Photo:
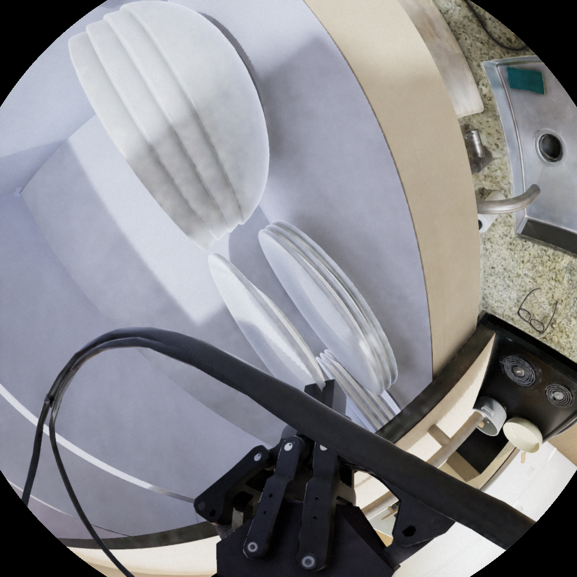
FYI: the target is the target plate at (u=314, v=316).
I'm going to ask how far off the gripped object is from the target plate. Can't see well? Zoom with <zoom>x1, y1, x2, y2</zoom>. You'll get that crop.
<zoom>140, 100, 500, 460</zoom>
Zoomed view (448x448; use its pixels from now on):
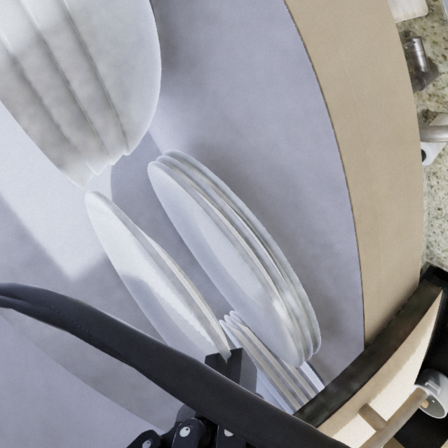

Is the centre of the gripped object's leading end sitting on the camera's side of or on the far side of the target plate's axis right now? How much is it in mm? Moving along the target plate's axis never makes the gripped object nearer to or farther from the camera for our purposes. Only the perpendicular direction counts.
Can't tell exactly from this view: probably between 26.0 mm to the camera's side and 2.0 mm to the far side. A closer look or another angle would help.

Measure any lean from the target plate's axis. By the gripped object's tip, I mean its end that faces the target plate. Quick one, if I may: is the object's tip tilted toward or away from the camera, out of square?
Away
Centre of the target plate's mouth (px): (217, 270)
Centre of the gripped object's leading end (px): (177, 297)
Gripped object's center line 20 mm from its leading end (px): (158, 311)
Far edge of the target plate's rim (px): (209, 276)
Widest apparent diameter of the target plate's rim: 239 px
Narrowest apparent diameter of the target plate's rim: 36 px
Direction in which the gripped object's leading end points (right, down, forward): [0.78, -0.52, 0.34]
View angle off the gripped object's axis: 78.1°
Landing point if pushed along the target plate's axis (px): (219, 267)
